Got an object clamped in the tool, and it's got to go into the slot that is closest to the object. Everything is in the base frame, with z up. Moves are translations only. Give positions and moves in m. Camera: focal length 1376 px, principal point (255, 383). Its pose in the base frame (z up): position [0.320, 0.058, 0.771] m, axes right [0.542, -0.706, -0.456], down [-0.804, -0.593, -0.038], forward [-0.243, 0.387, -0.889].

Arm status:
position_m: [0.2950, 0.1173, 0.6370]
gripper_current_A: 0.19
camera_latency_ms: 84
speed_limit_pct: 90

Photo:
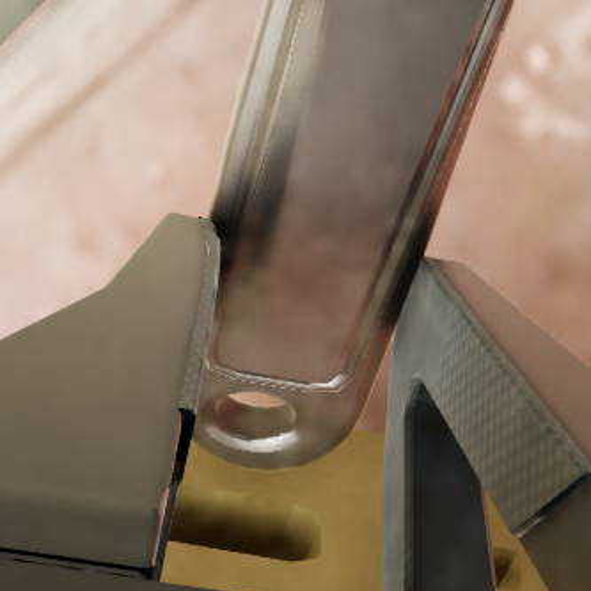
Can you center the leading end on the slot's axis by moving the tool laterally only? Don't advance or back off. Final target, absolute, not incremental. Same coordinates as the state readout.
[0.2939, 0.1161, 0.6386]
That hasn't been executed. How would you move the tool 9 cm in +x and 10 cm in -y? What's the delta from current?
[0.0900, -0.1000, 0.0000]
